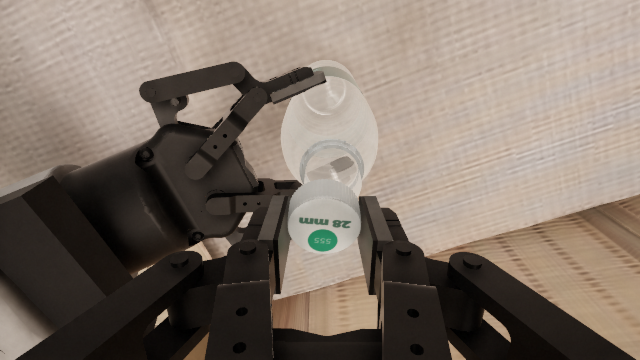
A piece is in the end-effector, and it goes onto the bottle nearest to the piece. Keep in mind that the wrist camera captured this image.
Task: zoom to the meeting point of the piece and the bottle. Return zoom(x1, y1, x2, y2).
zoom(250, 120, 390, 260)
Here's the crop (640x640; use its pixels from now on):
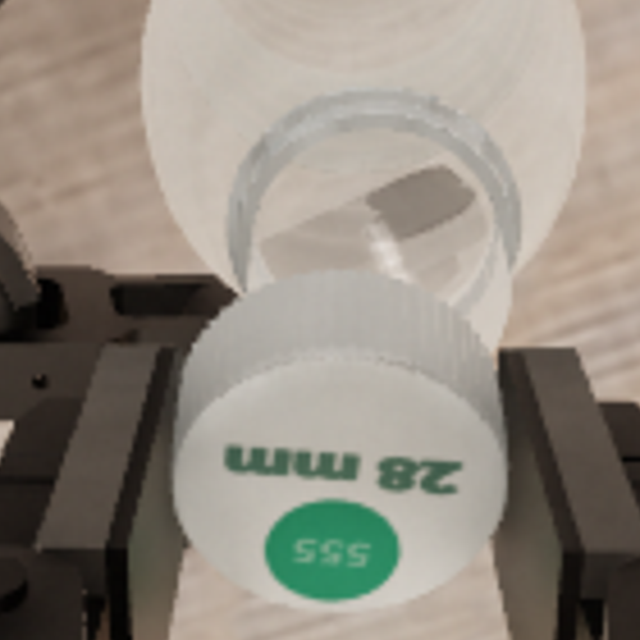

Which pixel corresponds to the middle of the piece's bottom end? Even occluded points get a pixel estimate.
[338, 403]

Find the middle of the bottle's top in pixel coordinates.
[379, 297]

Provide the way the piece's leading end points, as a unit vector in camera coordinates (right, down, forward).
[0.00, -0.53, 0.85]

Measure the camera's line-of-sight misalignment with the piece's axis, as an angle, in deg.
37 degrees

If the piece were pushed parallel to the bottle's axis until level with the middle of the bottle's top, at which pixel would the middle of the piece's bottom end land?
[338, 366]

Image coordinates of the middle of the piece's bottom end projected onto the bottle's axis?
[381, 332]

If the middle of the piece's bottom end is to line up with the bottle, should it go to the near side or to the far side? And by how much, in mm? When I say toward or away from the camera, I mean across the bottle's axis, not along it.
near side, 7.6 mm

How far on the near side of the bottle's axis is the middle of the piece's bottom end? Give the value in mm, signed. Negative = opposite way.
-7.6

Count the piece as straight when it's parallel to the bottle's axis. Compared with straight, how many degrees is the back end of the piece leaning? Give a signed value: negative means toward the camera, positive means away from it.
+7°

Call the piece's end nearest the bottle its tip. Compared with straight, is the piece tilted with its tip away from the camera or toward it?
It's tilted with its tip toward the camera.

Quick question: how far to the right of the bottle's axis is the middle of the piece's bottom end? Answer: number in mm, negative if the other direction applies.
-4.4

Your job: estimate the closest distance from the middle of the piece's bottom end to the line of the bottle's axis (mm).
8.7 mm
